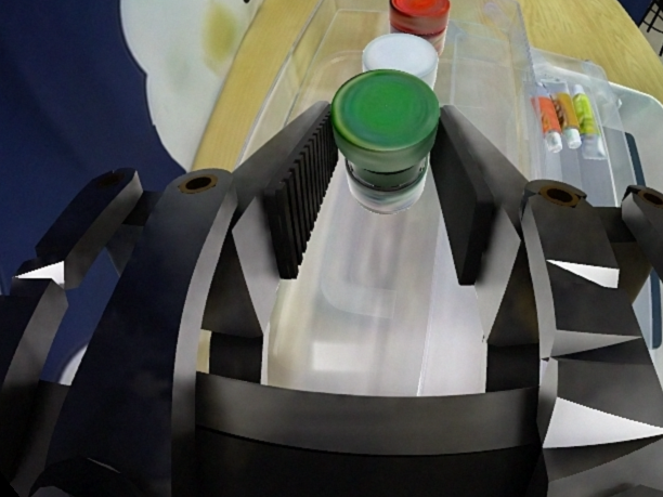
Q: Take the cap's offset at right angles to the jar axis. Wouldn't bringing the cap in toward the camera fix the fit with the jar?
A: No
